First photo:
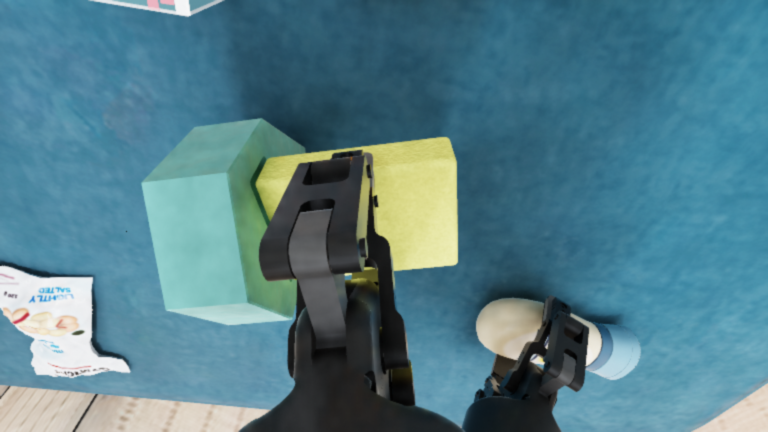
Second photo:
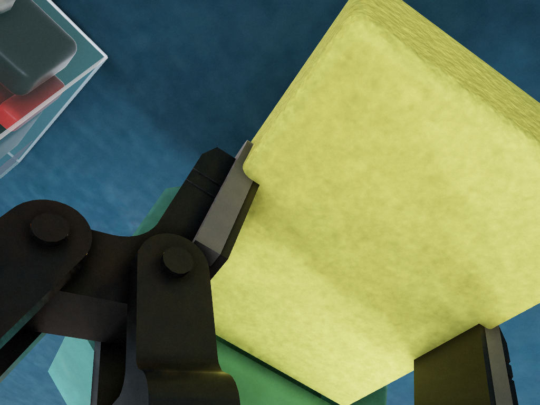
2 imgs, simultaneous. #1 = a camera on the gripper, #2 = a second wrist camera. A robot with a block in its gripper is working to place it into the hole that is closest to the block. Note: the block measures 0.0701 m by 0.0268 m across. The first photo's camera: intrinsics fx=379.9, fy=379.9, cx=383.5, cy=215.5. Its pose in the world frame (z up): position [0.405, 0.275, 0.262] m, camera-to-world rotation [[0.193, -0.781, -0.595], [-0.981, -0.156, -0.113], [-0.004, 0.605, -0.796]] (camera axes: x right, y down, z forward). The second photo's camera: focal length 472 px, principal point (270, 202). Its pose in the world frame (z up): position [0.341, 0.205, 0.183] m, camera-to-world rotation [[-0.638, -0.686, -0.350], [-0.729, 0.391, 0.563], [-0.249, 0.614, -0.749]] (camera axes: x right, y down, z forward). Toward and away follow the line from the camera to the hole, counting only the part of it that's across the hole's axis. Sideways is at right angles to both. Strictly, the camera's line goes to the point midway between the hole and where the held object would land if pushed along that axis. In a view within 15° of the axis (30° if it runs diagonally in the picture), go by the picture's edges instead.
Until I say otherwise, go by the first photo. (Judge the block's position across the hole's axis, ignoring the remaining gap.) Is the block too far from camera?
No
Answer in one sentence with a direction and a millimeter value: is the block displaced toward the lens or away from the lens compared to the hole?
It is displaced 2.3 mm toward the lens.
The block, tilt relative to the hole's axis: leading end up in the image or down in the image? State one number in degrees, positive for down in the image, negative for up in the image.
0.0
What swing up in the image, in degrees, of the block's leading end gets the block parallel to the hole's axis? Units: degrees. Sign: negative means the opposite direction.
0.0
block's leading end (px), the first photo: (279, 222)
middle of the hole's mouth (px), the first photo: (278, 222)
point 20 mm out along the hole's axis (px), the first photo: (312, 218)
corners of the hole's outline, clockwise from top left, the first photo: (264, 154), (299, 251), (291, 284), (249, 182)
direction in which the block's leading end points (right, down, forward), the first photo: [-0.99, 0.10, 0.07]
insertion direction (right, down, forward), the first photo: [-0.99, 0.10, 0.09]
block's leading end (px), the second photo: (261, 322)
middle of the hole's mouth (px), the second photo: (264, 321)
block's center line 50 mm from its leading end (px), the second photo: (356, 237)
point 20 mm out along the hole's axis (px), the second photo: (295, 293)
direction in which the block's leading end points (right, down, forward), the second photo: [-0.49, 0.59, 0.64]
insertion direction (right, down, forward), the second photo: [-0.48, 0.59, 0.65]
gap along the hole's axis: 0.16 cm
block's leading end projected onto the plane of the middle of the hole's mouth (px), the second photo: (259, 325)
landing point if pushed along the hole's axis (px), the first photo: (276, 222)
